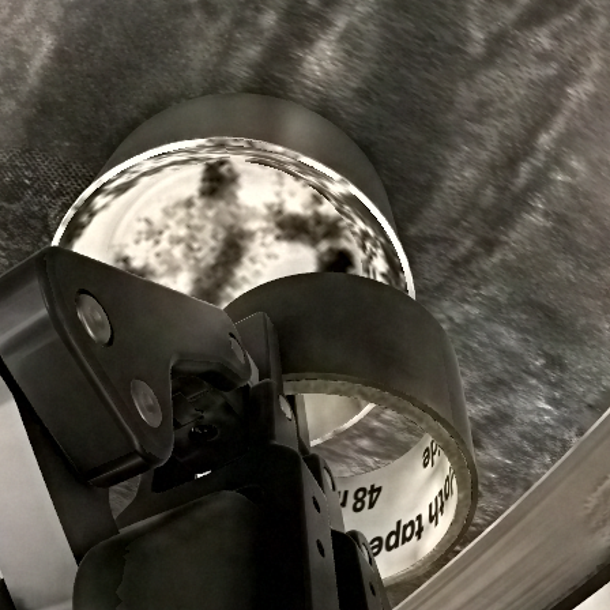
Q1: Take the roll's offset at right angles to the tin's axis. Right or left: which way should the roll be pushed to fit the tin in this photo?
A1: It should be pushed to the left.
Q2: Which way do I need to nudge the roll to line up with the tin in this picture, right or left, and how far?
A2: Left, 33.1 mm
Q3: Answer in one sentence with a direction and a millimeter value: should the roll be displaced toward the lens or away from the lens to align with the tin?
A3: It should be displaced 21.3 mm toward the lens.
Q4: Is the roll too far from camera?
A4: Yes
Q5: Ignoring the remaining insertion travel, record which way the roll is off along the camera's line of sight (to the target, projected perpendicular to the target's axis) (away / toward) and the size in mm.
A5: Away, 21.3 mm
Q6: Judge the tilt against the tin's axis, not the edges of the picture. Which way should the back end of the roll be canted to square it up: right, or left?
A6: It should be canted right.
